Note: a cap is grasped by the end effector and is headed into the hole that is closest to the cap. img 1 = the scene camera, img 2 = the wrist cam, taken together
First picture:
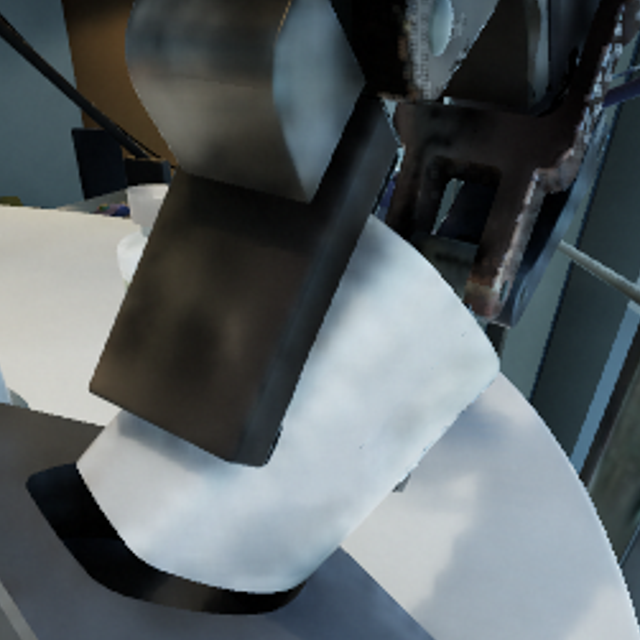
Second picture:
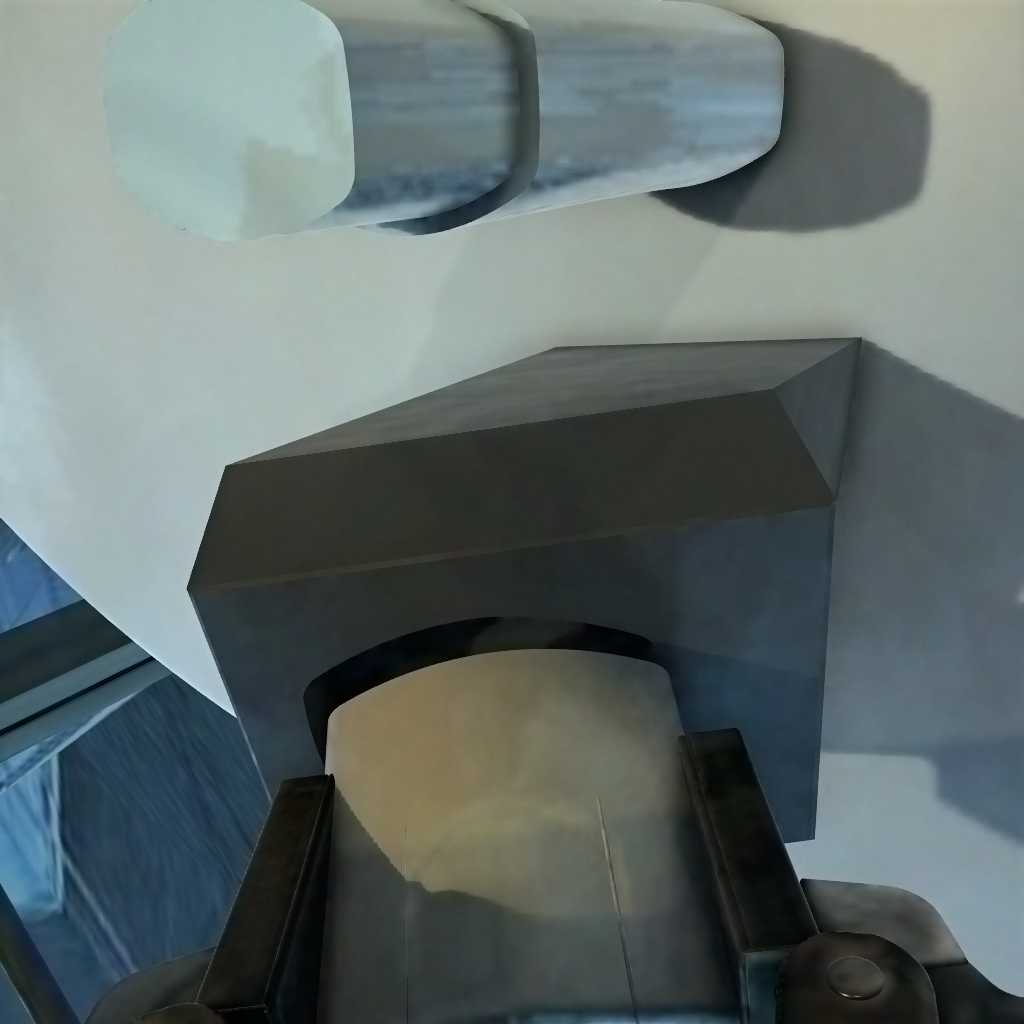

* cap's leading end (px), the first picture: (221, 517)
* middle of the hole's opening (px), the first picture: (200, 531)
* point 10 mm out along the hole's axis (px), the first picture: (239, 480)
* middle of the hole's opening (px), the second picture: (487, 713)
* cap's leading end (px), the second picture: (504, 729)
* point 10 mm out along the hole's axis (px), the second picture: (490, 770)
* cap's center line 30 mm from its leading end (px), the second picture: (521, 943)
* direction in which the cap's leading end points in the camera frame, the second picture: [-0.07, -0.63, 0.78]
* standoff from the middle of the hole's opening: 3 mm
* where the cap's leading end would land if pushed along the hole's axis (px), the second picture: (502, 712)
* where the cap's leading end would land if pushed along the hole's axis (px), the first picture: (209, 532)
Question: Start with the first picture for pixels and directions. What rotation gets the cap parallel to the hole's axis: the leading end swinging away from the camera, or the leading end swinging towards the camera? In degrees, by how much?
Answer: towards, 2.4°
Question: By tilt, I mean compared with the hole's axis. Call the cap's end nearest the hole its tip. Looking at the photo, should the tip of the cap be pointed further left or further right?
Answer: It should be pointed further right.
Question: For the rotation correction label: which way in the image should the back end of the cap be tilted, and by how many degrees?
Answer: Left, 3.9°
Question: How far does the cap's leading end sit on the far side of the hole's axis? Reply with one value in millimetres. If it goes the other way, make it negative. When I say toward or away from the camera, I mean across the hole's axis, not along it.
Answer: 2
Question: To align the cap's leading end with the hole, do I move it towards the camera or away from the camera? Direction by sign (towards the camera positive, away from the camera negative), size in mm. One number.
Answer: 2
